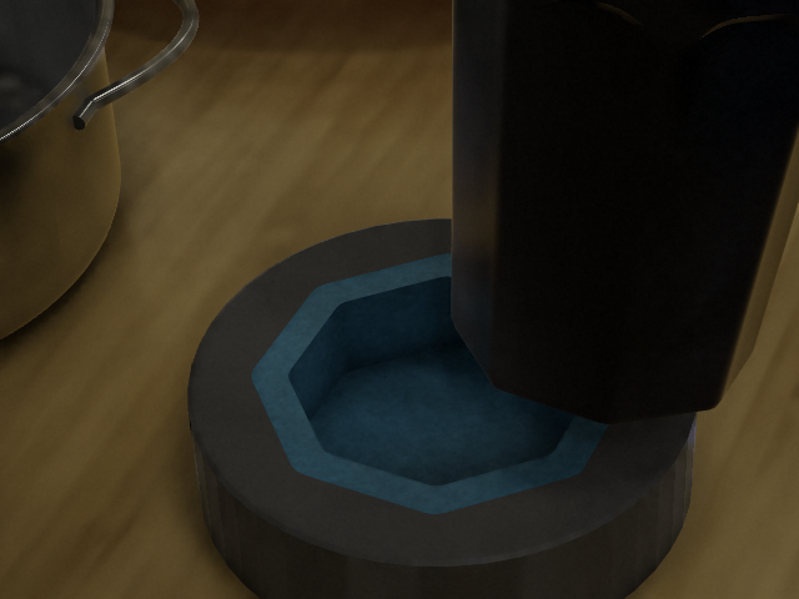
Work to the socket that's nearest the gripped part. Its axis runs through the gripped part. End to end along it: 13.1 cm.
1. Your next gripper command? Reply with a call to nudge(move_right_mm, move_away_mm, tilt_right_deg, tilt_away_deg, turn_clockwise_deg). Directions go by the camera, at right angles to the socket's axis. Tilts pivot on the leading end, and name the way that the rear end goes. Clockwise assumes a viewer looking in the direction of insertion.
nudge(-29.0, 12.3, -6, -8, 0)
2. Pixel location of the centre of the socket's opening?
(441, 376)
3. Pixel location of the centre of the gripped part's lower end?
(601, 340)
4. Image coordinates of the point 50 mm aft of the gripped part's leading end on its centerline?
(640, 89)
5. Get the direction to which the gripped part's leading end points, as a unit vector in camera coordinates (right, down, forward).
[-0.08, 0.84, 0.54]
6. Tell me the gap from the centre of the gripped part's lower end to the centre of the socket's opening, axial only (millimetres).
19.8 mm
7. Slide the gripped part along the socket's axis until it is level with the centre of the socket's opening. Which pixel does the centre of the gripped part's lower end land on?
(599, 421)
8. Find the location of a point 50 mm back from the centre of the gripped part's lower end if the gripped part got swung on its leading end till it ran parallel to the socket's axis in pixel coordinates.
(607, 110)
